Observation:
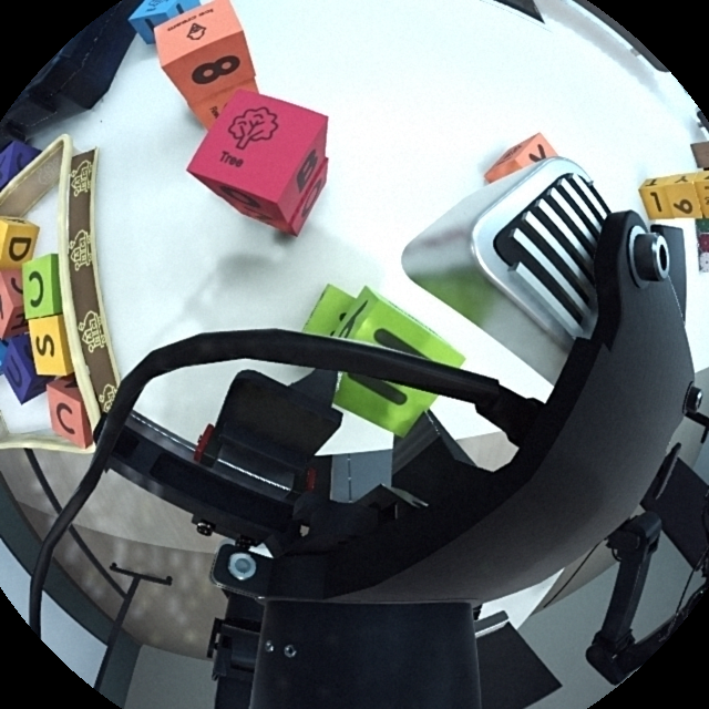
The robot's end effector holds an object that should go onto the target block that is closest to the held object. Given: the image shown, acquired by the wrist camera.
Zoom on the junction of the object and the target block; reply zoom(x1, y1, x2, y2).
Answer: zoom(220, 190, 490, 460)
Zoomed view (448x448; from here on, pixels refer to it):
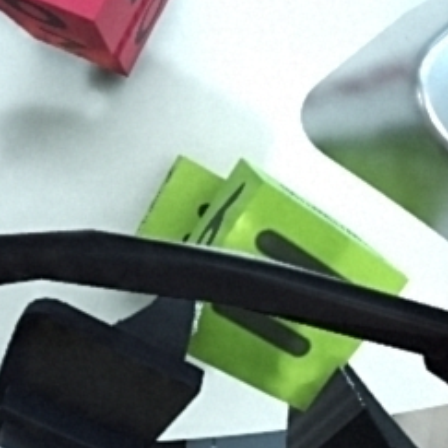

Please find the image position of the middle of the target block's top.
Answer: (209, 247)

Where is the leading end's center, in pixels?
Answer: (261, 252)

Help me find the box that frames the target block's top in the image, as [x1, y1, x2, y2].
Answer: [117, 154, 299, 332]

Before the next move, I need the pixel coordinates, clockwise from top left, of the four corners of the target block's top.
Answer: (184, 154), (299, 222), (232, 332), (117, 273)

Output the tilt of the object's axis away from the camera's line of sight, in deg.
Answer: 20°

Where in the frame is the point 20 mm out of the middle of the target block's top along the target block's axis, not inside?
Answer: (214, 259)

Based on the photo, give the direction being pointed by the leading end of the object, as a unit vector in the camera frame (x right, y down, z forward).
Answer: [-0.08, -0.35, 0.94]

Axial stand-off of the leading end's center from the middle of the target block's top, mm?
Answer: Unclear when looking along the axis: roughly 7 to 25 mm. A look from the side would settle it.

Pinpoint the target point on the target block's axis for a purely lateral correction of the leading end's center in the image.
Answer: (211, 252)

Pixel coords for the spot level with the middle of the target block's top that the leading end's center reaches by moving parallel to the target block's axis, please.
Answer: (256, 247)
